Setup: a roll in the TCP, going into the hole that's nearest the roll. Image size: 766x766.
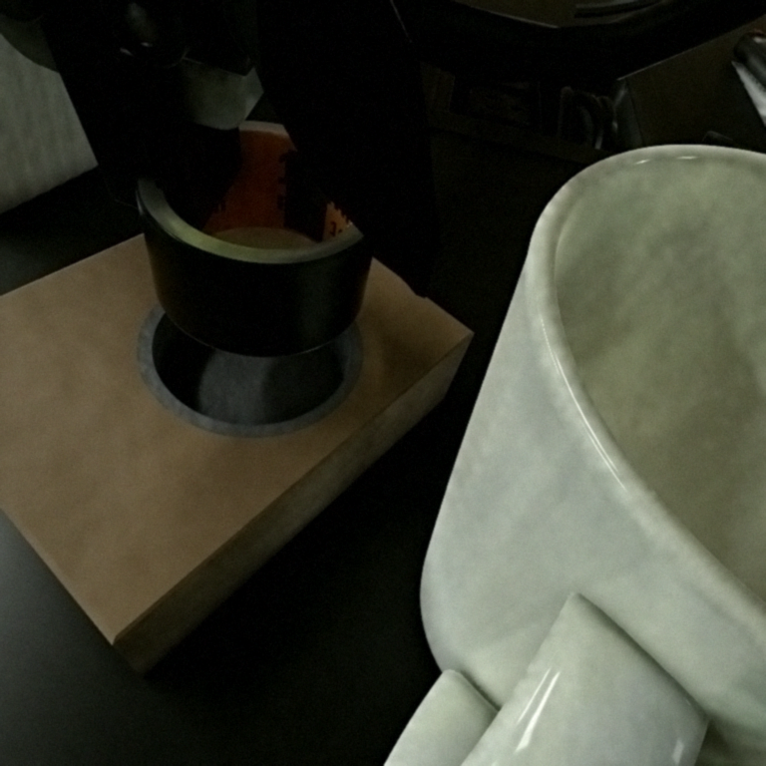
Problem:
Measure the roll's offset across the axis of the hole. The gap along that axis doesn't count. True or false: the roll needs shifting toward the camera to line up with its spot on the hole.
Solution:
True
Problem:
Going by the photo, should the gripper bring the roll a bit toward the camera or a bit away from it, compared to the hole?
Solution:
A bit toward the camera, 3.4 mm.
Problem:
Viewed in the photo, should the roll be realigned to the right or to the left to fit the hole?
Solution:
Left
